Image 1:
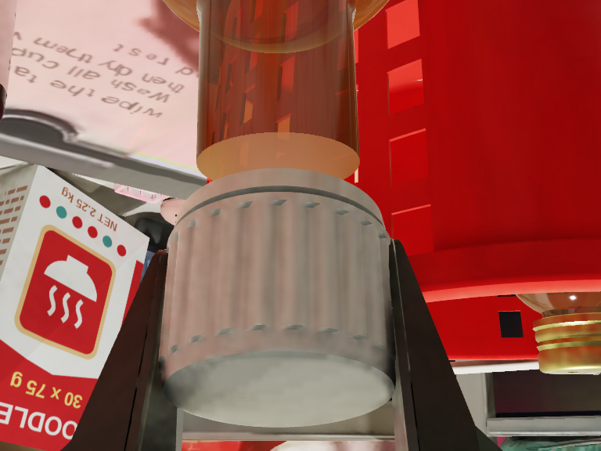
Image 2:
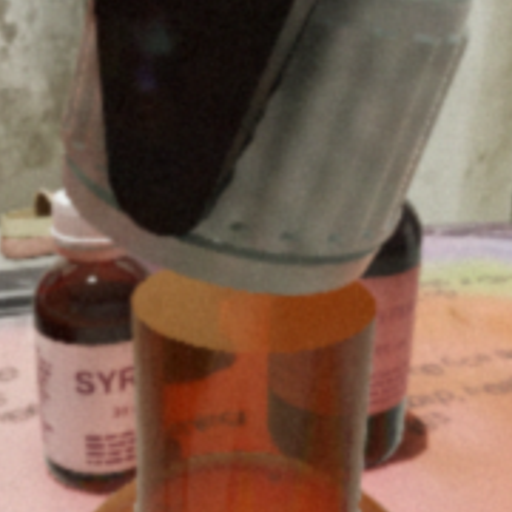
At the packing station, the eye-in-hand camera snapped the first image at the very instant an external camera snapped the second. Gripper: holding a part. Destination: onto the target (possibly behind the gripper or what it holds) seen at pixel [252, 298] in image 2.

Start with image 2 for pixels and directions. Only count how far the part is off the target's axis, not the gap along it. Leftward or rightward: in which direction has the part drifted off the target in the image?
Leftward
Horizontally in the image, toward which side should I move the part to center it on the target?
The right.
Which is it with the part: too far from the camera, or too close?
Too far from the camera, 2 mm.
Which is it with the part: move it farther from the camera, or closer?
Move it closer to the camera, 2 mm.
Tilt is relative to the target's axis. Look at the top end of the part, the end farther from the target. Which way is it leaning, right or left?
Right
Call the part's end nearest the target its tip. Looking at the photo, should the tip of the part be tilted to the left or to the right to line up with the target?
To the right.
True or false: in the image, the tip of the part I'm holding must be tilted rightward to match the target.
True
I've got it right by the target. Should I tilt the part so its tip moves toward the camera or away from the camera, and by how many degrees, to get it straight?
Tip toward the camera, 7.1°
